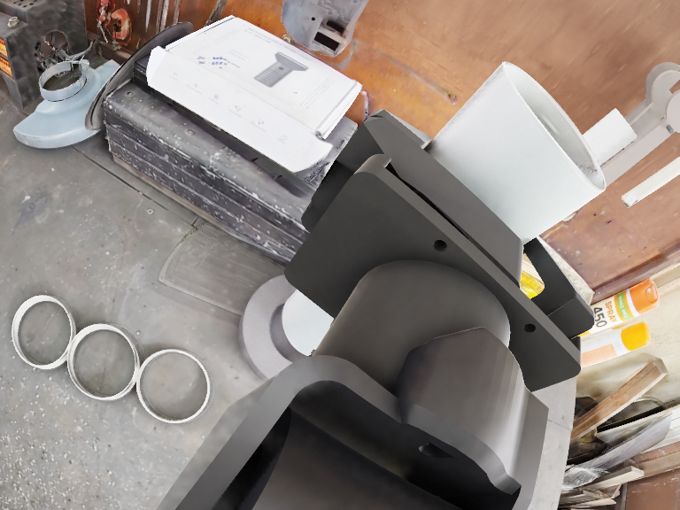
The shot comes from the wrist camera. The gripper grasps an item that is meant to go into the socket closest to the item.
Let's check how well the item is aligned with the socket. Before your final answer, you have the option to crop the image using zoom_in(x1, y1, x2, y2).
zoom_in(230, 260, 370, 400)
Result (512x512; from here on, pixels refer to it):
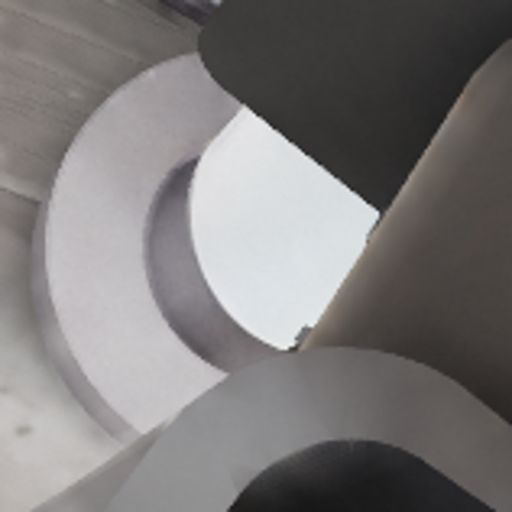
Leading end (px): [307, 229]
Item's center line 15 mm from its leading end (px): [326, 214]
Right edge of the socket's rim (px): [389, 268]
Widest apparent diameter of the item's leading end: 256 px
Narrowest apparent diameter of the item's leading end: 225 px
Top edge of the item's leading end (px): [308, 111]
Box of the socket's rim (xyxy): [143, 131, 386, 383]
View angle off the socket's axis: 23°
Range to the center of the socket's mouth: 37.2 cm
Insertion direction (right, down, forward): [-0.41, 0.42, 0.81]
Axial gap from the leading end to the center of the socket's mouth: 6 mm
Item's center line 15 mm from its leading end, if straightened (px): [325, 216]
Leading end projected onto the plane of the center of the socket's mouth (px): [299, 234]
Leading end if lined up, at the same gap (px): [276, 249]

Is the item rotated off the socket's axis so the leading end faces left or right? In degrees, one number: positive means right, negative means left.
-1

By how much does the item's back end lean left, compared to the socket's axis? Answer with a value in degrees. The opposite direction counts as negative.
-1

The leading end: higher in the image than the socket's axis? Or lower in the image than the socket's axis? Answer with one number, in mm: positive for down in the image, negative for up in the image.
-7
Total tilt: 2°
